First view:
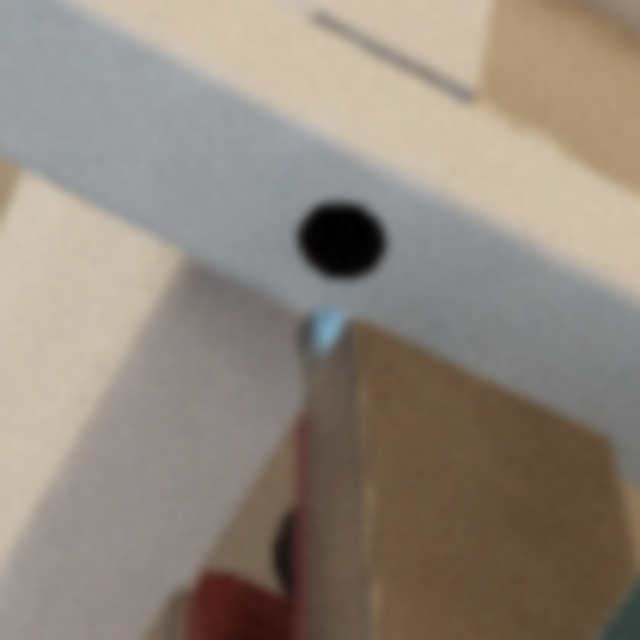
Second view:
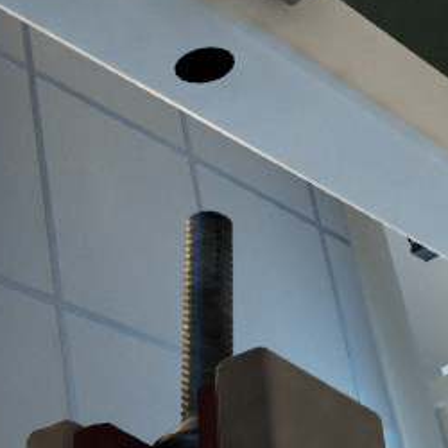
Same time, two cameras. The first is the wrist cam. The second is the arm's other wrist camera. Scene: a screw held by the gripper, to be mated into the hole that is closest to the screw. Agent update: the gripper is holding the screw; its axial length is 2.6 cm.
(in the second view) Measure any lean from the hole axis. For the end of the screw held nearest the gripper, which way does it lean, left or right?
left
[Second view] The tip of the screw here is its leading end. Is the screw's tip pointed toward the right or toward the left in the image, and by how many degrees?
Toward the right, 9°
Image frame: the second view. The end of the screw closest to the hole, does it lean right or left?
It leans right.
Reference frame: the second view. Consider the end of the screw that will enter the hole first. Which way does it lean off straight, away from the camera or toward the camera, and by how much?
Away from the camera, 5°
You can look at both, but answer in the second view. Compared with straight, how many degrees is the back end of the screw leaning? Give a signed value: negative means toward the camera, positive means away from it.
-5°
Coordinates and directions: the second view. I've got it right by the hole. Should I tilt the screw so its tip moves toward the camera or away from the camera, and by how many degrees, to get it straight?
Tip toward the camera, 5°
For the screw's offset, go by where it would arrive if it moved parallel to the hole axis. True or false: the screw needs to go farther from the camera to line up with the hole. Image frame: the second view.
False
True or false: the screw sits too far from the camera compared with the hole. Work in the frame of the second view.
True
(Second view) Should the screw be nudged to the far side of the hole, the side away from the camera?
No
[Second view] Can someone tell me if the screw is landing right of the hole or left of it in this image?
It's landing left of it.
